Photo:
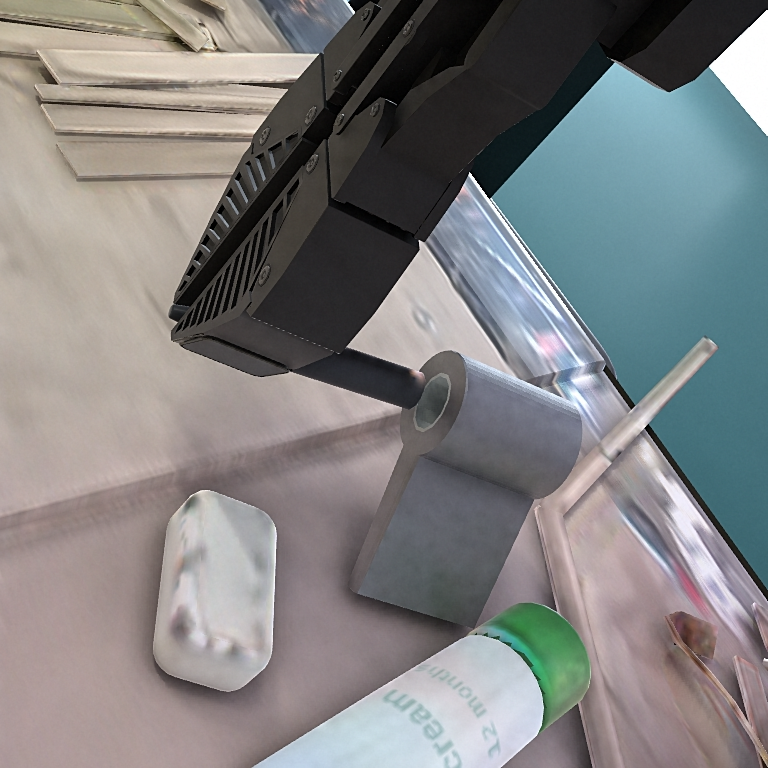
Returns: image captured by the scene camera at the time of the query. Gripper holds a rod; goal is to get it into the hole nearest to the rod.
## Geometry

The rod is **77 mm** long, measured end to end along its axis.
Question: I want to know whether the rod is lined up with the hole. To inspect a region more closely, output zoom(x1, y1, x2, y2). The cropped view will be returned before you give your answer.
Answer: zoom(300, 290, 480, 470)
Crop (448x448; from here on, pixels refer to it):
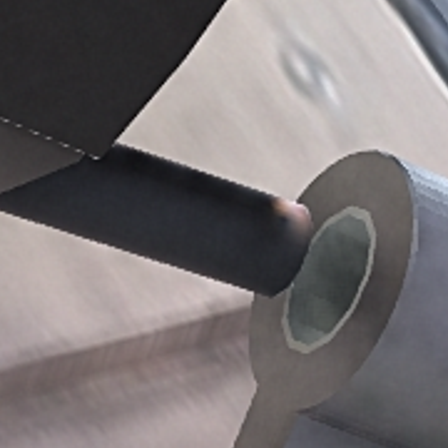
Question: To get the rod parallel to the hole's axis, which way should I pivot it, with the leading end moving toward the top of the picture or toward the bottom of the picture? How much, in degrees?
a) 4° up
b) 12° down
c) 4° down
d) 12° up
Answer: c
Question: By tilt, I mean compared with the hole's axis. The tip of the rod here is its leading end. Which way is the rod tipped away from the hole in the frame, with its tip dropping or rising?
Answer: rising
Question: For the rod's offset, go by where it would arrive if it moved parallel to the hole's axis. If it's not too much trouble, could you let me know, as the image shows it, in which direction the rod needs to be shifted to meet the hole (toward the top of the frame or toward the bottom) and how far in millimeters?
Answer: Toward the bottom of the frame, 1 mm
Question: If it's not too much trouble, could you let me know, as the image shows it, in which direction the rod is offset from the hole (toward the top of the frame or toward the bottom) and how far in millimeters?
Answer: Toward the top of the frame, 1 mm
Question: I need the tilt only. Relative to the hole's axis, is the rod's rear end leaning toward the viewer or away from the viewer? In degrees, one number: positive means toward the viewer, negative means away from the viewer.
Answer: -4
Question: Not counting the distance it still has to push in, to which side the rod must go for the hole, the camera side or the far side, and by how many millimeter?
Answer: To the camera side, 6 mm.
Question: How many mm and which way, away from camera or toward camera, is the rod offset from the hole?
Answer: 6 mm away from the camera.
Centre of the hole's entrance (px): [328, 279]
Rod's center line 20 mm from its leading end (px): [143, 204]
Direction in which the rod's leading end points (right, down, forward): [0.87, 0.28, 0.40]
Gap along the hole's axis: 2 mm
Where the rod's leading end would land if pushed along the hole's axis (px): [309, 260]
